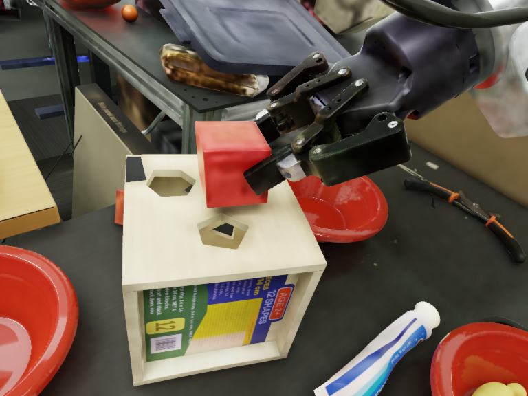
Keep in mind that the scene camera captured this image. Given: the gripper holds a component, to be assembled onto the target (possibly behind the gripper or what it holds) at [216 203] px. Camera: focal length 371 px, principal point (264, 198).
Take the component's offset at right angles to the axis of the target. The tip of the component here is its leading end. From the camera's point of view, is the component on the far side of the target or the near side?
The far side
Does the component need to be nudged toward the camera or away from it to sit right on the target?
Toward it
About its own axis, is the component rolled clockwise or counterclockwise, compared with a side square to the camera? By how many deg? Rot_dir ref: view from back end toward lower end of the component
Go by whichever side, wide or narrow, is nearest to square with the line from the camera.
16.2 degrees counterclockwise
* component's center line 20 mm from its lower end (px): (234, 166)
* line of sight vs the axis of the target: 49.3 degrees
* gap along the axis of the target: 14.6 mm
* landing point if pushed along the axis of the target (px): (229, 201)
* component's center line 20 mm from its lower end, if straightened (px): (234, 166)
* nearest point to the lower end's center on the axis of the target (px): (218, 189)
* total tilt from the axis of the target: 1.3 degrees
